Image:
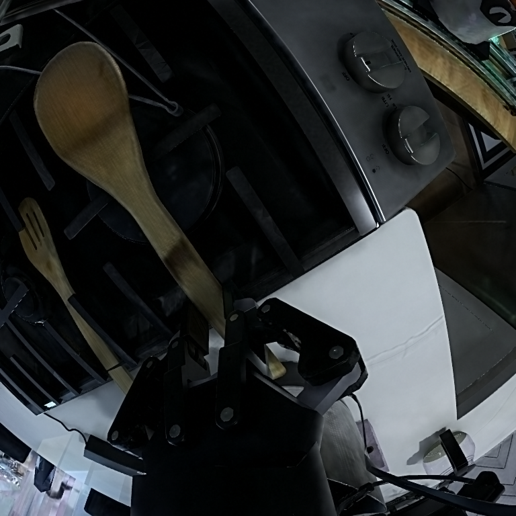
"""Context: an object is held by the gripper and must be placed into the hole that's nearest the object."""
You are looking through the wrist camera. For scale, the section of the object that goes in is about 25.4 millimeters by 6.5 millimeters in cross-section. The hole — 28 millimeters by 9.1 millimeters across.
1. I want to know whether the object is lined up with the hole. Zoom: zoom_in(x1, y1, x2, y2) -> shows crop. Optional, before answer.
zoom_in(240, 300, 420, 480)
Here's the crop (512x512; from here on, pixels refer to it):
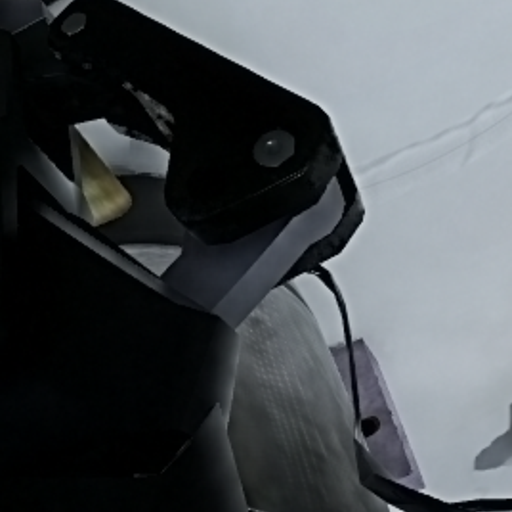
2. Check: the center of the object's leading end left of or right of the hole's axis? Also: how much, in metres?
left, 0.0194 m
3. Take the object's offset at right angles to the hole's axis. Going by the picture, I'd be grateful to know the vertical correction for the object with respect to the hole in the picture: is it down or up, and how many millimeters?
Down, 11.5 mm
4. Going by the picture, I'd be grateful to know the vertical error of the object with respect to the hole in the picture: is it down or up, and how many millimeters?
Up, 11.5 mm
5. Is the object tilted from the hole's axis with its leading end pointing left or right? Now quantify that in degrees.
left, 4°
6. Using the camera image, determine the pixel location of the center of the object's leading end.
(98, 217)
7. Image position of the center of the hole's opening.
(348, 435)
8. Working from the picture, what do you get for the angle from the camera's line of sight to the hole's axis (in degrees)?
24°
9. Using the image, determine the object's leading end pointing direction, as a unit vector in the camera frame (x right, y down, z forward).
[0.47, 0.78, 0.42]
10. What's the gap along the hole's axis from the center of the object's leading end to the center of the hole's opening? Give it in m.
Can't tell exactly at this size: probably 0.2030 to 0.2450 m. A closer look would help.
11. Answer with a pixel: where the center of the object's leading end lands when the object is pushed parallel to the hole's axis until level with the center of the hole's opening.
(306, 430)
